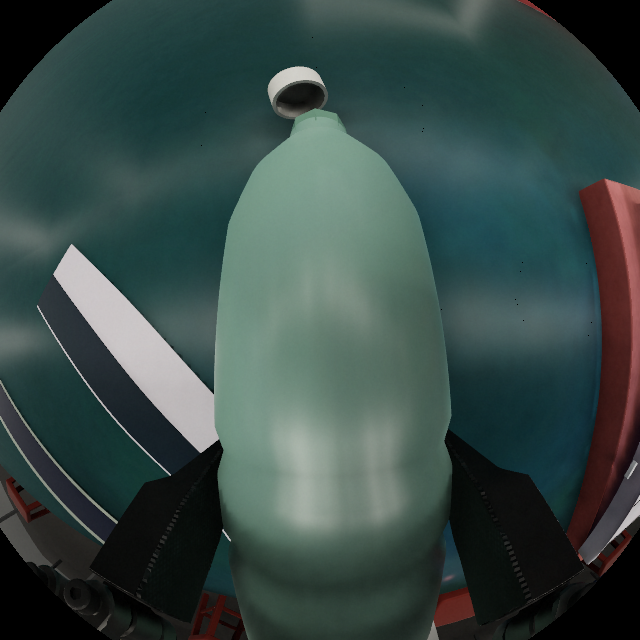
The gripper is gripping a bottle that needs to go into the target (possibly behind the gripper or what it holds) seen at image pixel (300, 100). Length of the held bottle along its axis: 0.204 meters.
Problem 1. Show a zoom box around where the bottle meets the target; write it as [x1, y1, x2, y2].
[240, 0, 510, 270]
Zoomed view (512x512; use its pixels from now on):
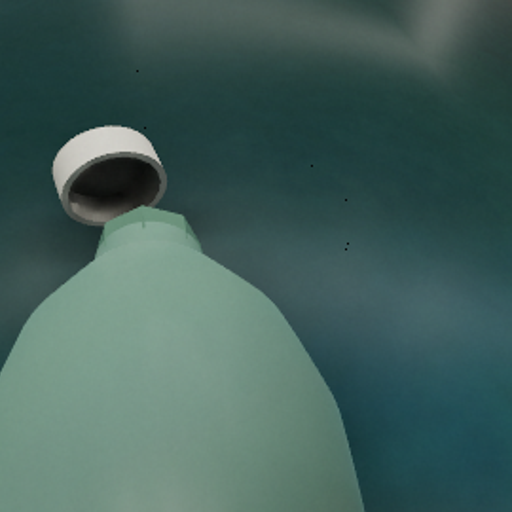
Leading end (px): [147, 248]
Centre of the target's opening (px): [114, 190]
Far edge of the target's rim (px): [126, 218]
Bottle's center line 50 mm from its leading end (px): [156, 396]
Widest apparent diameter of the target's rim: 94 px
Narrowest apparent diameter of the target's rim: 61 px
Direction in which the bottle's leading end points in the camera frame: [-0.04, -0.96, 0.28]
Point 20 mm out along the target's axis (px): [133, 235]
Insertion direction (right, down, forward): [-0.27, -0.96, 0.00]
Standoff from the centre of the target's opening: 31.6 mm
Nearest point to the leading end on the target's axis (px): [144, 266]
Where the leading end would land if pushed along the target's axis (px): [116, 172]
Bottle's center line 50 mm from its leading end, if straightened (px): [212, 425]
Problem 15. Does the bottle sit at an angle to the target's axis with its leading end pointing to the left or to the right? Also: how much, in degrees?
Right, 9 deg
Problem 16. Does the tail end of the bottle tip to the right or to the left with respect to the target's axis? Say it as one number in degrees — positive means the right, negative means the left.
-9
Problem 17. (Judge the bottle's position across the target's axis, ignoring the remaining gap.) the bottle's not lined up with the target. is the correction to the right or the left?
to the left
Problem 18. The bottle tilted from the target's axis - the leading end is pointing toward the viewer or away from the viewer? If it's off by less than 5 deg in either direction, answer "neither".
Away
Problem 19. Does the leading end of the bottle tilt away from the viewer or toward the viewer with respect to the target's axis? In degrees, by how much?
Away, 19 deg
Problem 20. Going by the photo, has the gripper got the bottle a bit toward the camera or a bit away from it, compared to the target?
A bit toward the camera, 6.9 mm.
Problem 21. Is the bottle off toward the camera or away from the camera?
toward the camera
